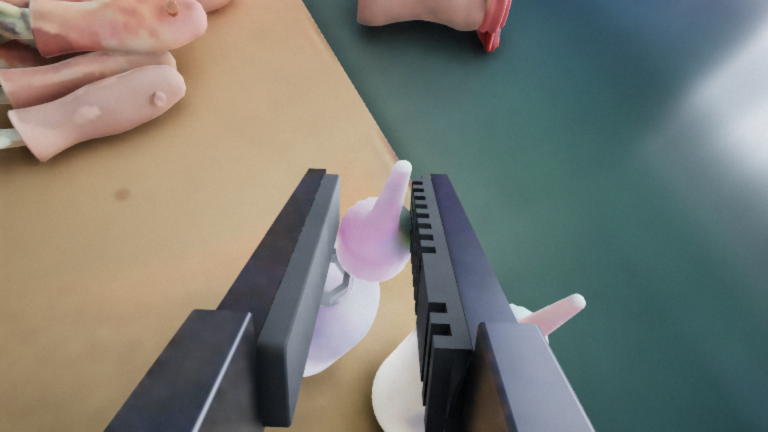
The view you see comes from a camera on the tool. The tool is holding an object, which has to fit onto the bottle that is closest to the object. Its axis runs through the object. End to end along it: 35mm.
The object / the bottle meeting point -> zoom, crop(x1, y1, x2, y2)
crop(210, 120, 460, 370)
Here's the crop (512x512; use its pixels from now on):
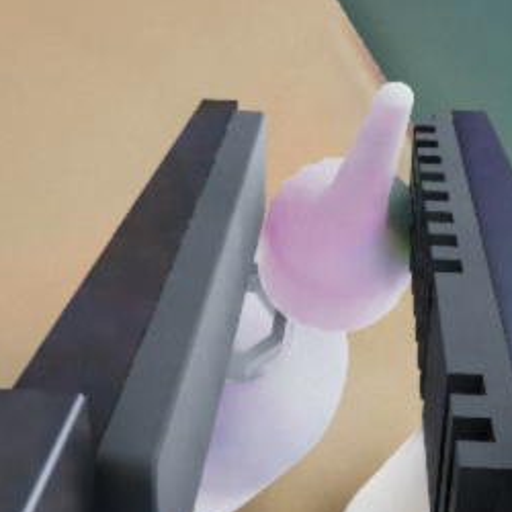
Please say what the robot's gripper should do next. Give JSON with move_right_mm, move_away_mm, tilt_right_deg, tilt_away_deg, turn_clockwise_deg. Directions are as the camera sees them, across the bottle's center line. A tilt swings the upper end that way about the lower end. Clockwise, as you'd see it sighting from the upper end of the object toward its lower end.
{"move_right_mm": -9.5, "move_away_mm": -6.1, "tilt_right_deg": -1, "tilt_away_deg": -1, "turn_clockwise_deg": 0}
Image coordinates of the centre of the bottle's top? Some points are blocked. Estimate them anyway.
(233, 309)
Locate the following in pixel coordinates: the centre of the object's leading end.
(331, 263)
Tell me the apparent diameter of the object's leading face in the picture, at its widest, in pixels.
150
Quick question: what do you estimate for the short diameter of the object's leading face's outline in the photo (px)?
139
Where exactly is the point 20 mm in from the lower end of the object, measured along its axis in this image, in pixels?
(360, 179)
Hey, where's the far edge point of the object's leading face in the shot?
(344, 196)
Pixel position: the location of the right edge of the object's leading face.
(405, 279)
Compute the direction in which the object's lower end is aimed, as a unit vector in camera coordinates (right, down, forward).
[-0.16, 0.44, 0.88]
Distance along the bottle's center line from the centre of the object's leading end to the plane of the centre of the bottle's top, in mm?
4.1 mm
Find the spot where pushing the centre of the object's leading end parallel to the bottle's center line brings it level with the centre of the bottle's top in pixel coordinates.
(327, 276)
